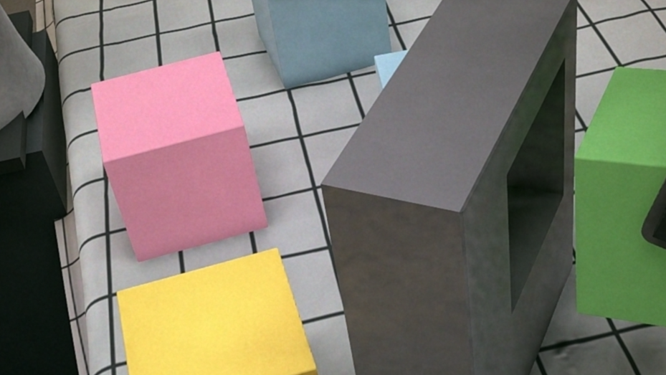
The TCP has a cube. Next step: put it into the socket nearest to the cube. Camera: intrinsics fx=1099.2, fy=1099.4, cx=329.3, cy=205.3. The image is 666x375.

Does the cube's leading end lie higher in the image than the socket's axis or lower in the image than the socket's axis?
higher
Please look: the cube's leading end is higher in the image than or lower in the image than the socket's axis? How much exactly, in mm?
4 mm higher
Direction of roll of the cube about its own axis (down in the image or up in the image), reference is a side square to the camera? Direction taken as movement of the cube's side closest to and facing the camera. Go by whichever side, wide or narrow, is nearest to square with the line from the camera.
down
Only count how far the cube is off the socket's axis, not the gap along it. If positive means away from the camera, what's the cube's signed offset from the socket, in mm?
+3 mm
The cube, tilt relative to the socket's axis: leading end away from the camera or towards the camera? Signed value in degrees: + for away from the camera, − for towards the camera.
0.5
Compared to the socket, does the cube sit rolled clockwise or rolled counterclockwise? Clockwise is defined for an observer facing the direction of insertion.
clockwise
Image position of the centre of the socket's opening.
[538, 186]
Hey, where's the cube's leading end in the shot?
[596, 187]
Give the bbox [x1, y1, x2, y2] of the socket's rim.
[506, 56, 565, 315]
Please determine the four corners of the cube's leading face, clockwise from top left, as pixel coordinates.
[615, 65], [614, 212], [576, 313], [573, 157]
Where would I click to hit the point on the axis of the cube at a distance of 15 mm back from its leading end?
[635, 192]
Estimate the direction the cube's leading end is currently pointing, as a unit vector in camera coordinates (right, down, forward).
[-0.91, -0.12, 0.40]
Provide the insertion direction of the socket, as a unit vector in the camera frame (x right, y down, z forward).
[-0.90, -0.19, 0.39]
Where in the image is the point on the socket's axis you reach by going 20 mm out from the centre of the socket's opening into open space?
[589, 195]
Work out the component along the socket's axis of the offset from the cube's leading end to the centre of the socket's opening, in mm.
22
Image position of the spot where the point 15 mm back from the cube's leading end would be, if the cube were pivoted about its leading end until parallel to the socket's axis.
[635, 194]
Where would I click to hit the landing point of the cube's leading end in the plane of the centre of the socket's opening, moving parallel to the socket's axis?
[541, 177]
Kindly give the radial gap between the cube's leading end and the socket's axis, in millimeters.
5
